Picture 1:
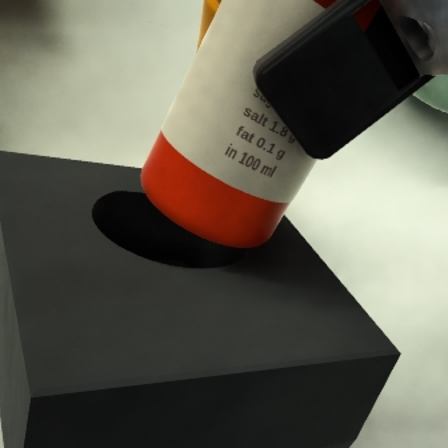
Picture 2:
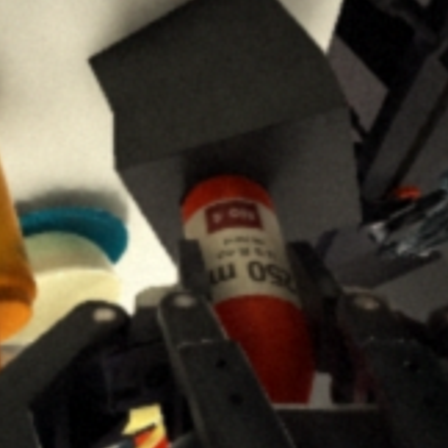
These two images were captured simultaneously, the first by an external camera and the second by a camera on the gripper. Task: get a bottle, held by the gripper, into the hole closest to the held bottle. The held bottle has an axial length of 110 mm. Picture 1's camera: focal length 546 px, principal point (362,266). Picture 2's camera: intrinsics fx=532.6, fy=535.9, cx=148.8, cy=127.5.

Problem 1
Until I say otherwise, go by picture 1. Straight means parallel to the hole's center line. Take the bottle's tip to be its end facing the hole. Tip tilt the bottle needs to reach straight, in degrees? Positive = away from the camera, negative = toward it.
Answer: +3°
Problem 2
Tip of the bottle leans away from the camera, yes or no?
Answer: No
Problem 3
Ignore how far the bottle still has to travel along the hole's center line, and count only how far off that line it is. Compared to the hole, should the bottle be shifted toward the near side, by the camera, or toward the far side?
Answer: Toward the near side, 1.5 mm.
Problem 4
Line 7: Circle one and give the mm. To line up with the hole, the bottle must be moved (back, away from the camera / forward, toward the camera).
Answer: Forward, toward the camera, 1.5 mm
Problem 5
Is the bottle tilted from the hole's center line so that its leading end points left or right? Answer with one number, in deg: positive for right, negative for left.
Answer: -12
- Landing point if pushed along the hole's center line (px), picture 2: (223,197)
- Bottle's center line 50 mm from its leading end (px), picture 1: (308,20)
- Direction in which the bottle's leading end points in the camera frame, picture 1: [-0.53, 0.79, 0.31]
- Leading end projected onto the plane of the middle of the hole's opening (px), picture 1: (199,228)
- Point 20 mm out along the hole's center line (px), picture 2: (233,252)
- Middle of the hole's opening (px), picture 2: (224,205)
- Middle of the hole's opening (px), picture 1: (175,225)
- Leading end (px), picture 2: (225,206)
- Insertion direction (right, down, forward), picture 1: [-0.37, 0.82, 0.43]
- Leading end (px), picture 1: (203,213)
